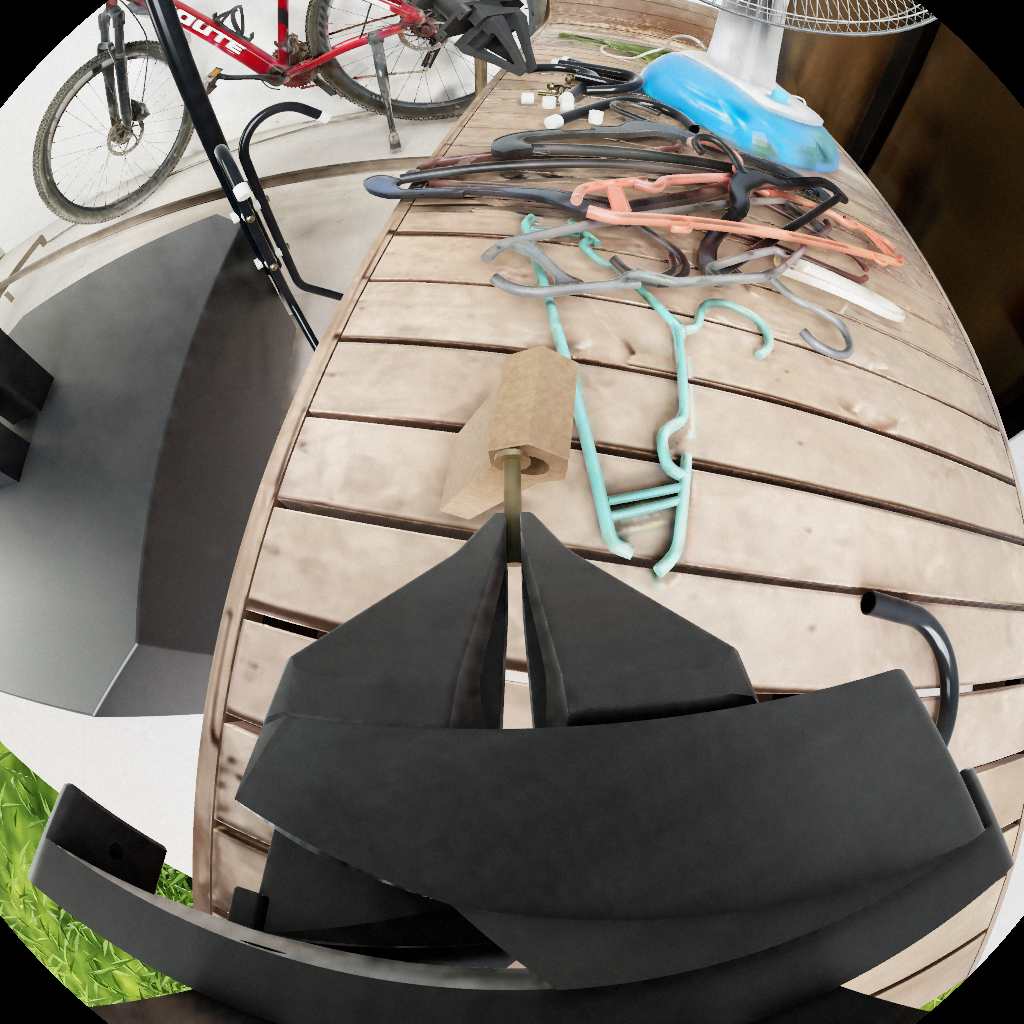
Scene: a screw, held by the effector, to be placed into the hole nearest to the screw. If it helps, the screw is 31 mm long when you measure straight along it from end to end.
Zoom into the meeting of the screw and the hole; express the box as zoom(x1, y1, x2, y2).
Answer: zoom(400, 390, 610, 600)
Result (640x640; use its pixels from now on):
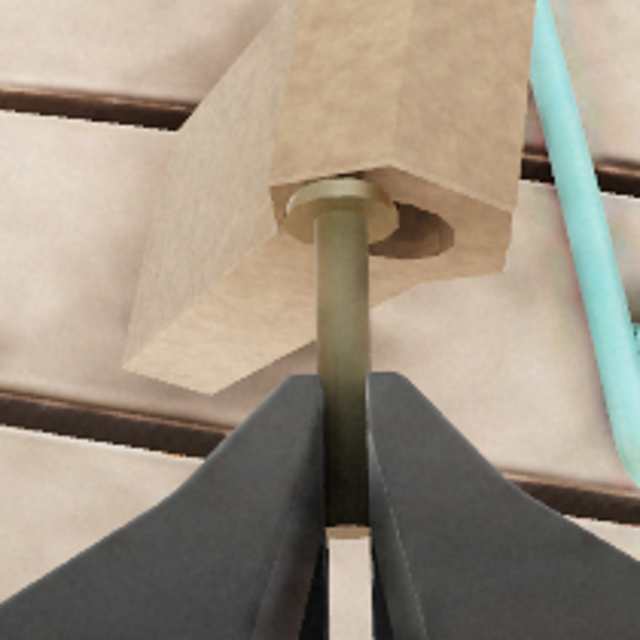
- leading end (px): (340, 193)
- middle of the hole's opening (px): (390, 231)
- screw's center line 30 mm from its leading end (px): (347, 520)
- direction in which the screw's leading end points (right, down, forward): [-0.02, -0.93, 0.36]
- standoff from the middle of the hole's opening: 0.7 mm
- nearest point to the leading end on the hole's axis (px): (390, 237)
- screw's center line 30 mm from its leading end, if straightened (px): (287, 518)

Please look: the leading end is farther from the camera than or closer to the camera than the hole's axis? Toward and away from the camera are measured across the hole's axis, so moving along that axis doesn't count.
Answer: closer

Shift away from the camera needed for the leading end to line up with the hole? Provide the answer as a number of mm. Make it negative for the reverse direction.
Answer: 7.5

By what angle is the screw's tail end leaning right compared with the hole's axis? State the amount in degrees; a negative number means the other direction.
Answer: 9.3

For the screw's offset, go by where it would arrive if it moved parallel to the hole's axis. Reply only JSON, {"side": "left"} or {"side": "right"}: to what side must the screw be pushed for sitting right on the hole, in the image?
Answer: {"side": "right"}

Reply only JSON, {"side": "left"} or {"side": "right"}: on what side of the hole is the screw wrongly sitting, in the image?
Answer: {"side": "left"}
